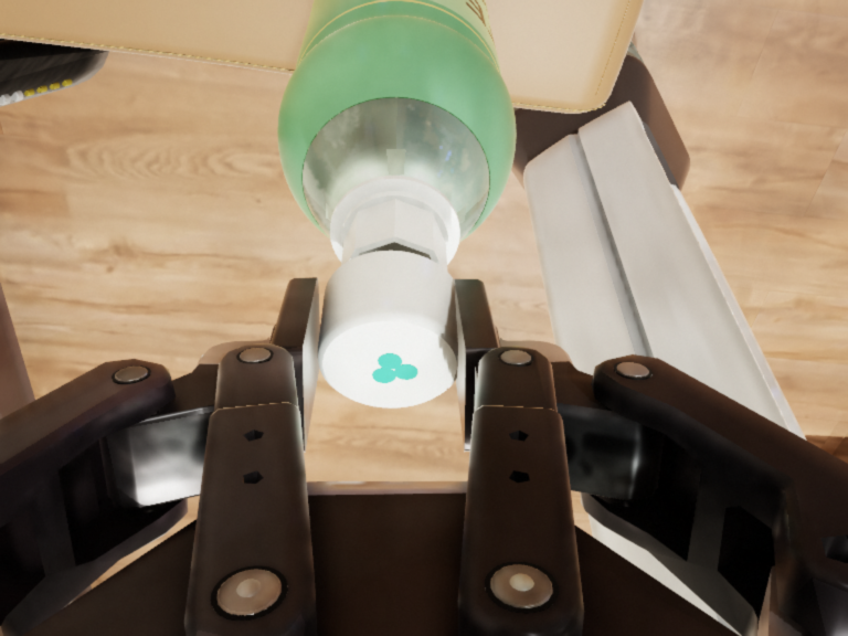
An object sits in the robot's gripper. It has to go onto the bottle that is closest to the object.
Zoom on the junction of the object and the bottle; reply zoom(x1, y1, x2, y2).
zoom(310, 190, 520, 400)
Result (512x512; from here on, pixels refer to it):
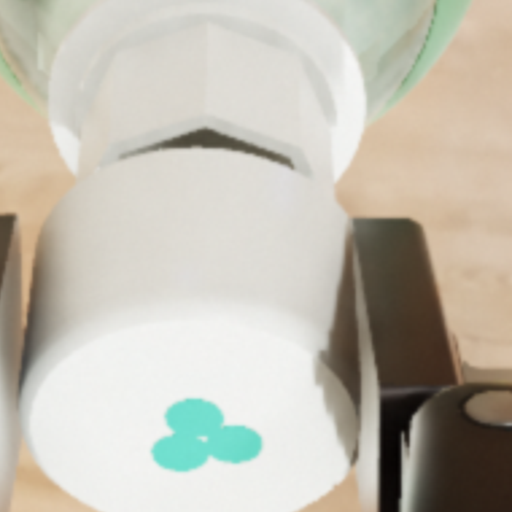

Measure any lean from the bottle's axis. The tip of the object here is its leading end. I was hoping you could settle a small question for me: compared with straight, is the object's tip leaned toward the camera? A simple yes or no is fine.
Yes

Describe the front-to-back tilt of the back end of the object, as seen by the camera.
Leaning away from the camera

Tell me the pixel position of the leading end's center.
[199, 272]

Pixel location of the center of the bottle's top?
[205, 223]

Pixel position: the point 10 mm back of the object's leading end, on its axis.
[197, 353]

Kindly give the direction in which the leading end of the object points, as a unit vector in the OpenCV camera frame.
[0.00, -0.72, 0.69]

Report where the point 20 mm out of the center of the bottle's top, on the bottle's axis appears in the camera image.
[198, 367]

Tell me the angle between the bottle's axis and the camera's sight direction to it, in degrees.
38

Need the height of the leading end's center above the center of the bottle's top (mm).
7.2

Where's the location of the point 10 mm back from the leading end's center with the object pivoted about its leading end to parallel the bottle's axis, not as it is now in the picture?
[196, 345]

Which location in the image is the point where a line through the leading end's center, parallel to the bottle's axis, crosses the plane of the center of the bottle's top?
[202, 223]

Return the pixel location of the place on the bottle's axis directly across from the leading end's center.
[203, 272]
